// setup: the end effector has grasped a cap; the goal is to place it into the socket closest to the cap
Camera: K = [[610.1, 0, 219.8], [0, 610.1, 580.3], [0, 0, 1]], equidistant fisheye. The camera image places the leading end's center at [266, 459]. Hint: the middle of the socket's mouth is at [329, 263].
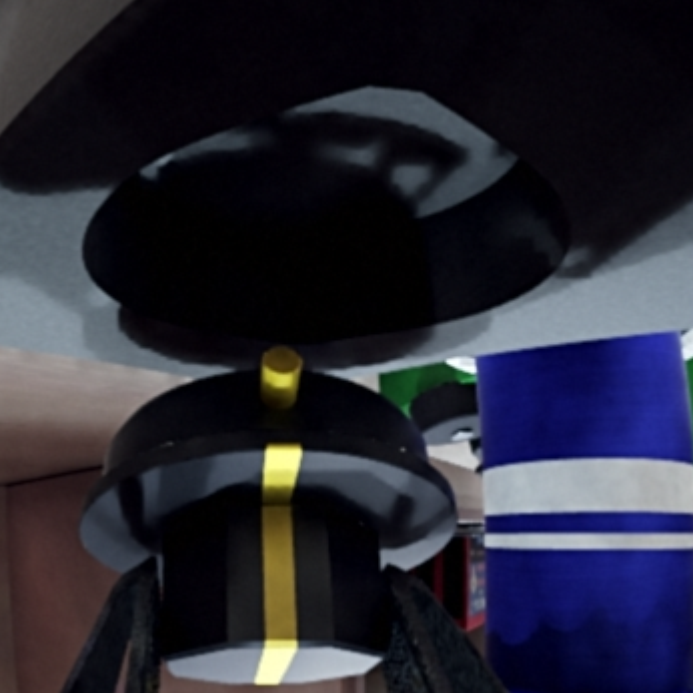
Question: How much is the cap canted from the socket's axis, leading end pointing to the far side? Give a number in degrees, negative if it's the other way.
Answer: +22

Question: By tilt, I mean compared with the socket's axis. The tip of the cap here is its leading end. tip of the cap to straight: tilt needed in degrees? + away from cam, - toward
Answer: -22°

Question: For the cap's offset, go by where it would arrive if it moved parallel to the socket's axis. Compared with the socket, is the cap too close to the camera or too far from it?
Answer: Too far

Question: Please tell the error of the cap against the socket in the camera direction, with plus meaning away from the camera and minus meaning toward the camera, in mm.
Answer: +37.4 mm

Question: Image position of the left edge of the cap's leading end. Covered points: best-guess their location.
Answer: [117, 470]

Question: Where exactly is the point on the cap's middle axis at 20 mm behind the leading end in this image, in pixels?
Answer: [269, 543]

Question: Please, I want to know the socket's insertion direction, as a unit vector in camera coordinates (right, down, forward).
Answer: [-0.03, -1.00, -0.07]

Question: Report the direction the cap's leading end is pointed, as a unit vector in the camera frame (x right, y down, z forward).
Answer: [0.00, -0.95, 0.30]

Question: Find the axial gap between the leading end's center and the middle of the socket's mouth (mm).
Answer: 28.6

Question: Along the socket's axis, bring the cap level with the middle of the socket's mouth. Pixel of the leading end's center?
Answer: [260, 336]
